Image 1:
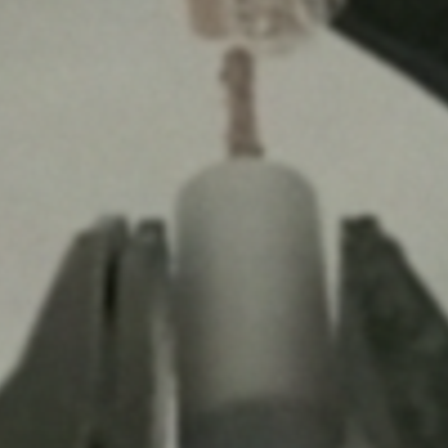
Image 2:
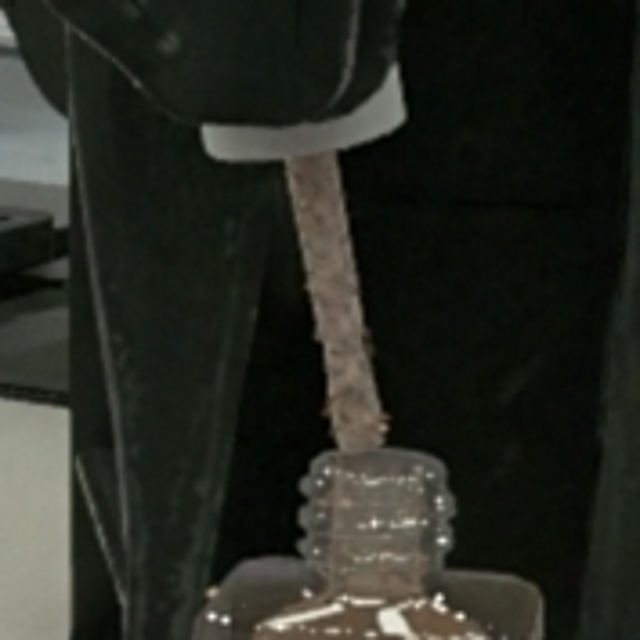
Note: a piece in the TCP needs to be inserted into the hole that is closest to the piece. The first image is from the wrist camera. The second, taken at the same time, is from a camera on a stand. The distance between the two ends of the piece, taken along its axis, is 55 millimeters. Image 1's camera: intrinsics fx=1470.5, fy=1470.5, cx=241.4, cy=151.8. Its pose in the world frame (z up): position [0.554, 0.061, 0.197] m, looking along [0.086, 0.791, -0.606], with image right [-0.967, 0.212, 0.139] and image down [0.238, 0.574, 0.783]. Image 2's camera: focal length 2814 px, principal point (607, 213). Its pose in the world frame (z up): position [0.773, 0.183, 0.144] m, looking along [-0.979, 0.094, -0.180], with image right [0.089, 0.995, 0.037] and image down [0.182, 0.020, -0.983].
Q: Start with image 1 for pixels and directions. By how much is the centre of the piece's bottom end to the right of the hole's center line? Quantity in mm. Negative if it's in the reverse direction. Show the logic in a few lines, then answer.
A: Leading end at (236, 56), hole at (279, 34)
Gap along the axis ≈ 2.5 mm
Pushed straight in, it lands at (233, 40)
Its miss has a component of 46.4 px left
Scale that way ≈ 8.79 px/mm
Offset = 46.4 / 8.79 = 5.3 mm
Final answer: -5.3
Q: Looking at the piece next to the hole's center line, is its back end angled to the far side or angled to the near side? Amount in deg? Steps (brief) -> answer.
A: If it were straight, the piece would be seen about 49° from end-on
It's seen about 39° from end-on
Its back end leans 49 - 39 = 10° to the near side, so its leading end points to the far side
Final answer: 10° to the near side
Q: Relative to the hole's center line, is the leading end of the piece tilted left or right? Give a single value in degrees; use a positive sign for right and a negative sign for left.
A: 4
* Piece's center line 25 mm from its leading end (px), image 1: (245, 213)
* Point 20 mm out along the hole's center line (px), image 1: (308, 173)
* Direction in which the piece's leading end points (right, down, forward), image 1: [-0.04, -0.68, 0.74]
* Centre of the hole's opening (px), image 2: (378, 464)
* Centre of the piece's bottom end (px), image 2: (366, 452)
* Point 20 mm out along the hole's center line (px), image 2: (384, 211)
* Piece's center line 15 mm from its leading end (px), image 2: (333, 263)
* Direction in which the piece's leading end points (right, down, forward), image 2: [0.14, 0.96, 0.25]
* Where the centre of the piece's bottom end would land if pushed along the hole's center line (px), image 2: (366, 483)
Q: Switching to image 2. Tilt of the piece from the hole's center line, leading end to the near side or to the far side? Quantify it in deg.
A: 4° to the far side
